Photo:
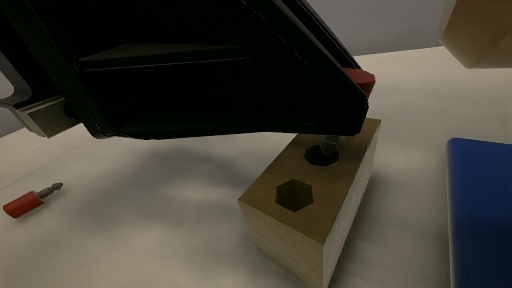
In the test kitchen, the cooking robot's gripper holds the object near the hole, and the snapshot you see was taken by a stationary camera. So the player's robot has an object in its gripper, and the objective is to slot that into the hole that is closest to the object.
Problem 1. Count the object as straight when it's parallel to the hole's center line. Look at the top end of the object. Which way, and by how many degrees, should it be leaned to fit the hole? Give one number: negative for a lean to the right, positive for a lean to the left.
+13.5°

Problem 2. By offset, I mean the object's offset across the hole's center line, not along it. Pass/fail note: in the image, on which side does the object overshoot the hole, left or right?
Right

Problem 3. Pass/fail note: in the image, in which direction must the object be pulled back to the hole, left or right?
Left

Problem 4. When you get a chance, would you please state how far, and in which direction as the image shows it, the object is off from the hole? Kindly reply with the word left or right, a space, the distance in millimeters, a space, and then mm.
right 1.8 mm
